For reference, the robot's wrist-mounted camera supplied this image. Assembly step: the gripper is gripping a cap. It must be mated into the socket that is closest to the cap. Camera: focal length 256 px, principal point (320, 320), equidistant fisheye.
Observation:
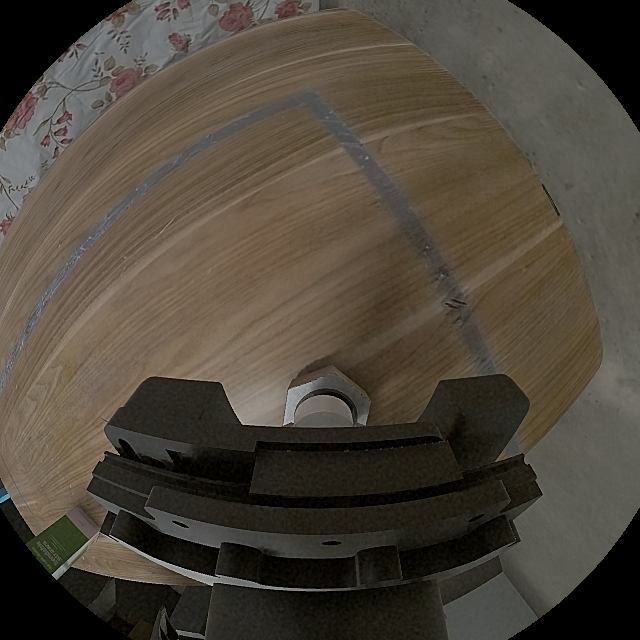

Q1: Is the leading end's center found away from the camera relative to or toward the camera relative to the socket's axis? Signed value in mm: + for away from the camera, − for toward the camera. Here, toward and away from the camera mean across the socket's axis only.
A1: -6

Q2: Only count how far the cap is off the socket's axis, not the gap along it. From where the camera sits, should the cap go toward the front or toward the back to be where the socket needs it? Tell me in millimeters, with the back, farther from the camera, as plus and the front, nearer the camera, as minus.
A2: +6 mm

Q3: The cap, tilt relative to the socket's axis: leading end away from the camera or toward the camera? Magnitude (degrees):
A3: Toward, 13 degrees

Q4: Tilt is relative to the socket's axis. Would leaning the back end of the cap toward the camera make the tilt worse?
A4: No
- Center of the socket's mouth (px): (325, 418)
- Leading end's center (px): (323, 419)
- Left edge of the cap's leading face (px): (294, 420)
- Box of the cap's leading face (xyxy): [294, 394, 351, 440]
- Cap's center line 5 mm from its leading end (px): (323, 423)
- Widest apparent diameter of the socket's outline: 58 px
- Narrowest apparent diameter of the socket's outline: 53 px
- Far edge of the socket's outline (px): (326, 444)
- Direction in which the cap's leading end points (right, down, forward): [-0.01, -0.22, 0.98]
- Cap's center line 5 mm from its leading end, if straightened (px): (323, 422)
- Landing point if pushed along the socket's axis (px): (322, 411)
